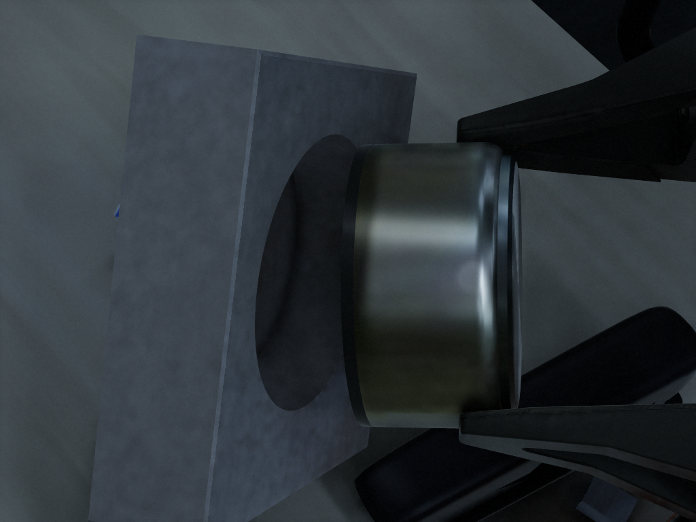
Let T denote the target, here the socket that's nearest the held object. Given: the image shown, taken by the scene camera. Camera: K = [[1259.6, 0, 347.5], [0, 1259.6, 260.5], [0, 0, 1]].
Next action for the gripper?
Tilt the held object's back end 11° down in the image and 11° closer to the camera, pivoting on its leading end. Shift the held object 0.7 mm up in the image and 0.9 mm farther from the camera. Then guide it straight in.
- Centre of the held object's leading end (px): (365, 285)
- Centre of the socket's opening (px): (318, 273)
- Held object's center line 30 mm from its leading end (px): (485, 285)
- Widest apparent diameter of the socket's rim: 280 px
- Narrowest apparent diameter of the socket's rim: 105 px
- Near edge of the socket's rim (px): (261, 262)
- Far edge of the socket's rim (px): (364, 282)
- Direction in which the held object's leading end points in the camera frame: [-0.99, 0.00, 0.17]
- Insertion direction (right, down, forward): [-0.92, -0.17, 0.35]
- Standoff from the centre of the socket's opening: 13.5 mm
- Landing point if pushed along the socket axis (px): (316, 275)
